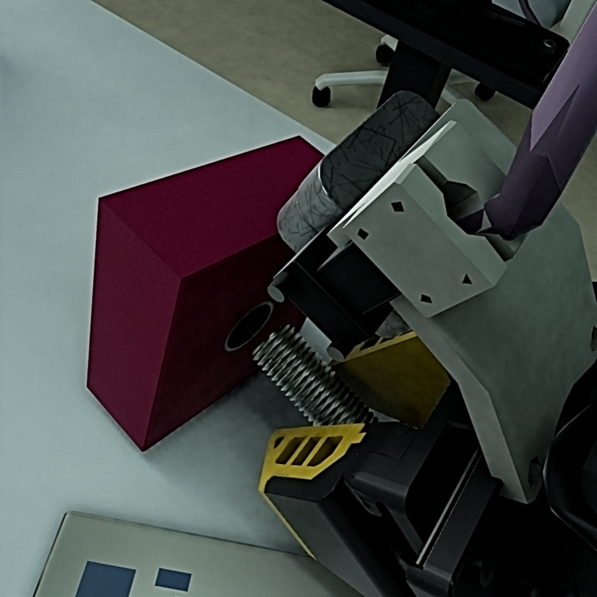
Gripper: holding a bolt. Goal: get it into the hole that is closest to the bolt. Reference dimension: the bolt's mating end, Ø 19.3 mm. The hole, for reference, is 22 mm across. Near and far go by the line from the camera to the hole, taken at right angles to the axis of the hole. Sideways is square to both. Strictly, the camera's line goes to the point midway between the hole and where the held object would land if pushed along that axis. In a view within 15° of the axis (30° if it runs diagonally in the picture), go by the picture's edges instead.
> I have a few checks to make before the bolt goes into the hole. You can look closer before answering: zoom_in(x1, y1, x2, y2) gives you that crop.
zoom_in(180, 260, 420, 500)
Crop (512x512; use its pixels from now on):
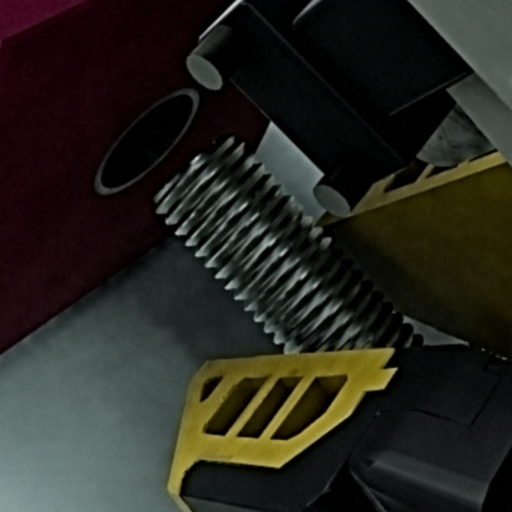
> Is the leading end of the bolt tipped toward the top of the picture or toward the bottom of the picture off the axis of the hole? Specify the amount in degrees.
up, 4°
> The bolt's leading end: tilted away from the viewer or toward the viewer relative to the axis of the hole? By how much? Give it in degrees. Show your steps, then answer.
If it were straight, the bolt would be seen about 73° from end-on
It's seen about 87° from end-on
Its tail end leans 87 - 73 = 14° away from the viewer, so its leading end points toward the viewer
Answer: toward, 14°
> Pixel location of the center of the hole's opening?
(148, 141)
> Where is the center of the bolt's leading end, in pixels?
(190, 164)
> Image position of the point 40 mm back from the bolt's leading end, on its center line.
(347, 336)
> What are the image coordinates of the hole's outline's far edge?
(162, 155)
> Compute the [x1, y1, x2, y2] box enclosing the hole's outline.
[101, 94, 193, 188]
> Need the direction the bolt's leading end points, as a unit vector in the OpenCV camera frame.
[-0.68, -0.73, 0.06]
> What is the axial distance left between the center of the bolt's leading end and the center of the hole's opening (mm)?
9.0 mm
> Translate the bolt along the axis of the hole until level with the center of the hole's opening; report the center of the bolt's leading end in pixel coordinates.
(154, 131)
